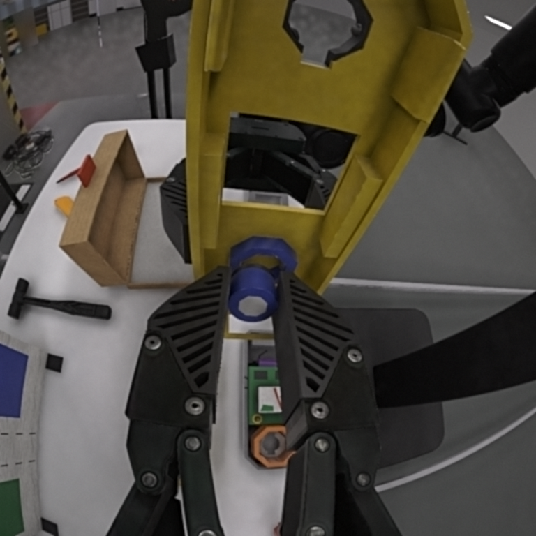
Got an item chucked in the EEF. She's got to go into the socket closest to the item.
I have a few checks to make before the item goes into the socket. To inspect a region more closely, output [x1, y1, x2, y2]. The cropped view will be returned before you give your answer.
[180, 190, 330, 340]
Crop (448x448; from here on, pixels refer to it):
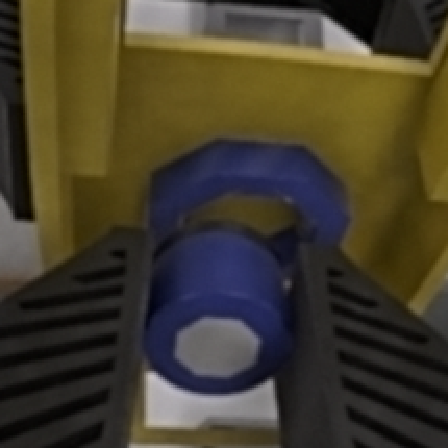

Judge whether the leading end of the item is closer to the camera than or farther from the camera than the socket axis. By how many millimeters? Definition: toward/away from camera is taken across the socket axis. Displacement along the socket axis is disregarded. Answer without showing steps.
8 mm closer

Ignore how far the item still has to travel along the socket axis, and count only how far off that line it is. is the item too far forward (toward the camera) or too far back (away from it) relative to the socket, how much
too far forward, 8 mm

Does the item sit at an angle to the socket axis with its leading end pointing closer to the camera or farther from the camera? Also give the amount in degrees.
19° farther

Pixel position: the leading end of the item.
x=215, y=264

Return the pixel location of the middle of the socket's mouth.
x=245, y=237

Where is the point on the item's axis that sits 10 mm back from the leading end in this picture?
x=216, y=305

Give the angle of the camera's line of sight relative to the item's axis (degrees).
39

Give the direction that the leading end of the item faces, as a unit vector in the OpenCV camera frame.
[-0.05, -0.60, 0.80]

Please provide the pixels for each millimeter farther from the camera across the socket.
3.1

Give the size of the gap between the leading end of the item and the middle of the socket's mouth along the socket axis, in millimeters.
10

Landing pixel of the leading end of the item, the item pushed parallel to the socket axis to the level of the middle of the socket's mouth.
x=214, y=213

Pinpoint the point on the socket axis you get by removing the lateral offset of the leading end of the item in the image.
x=247, y=287
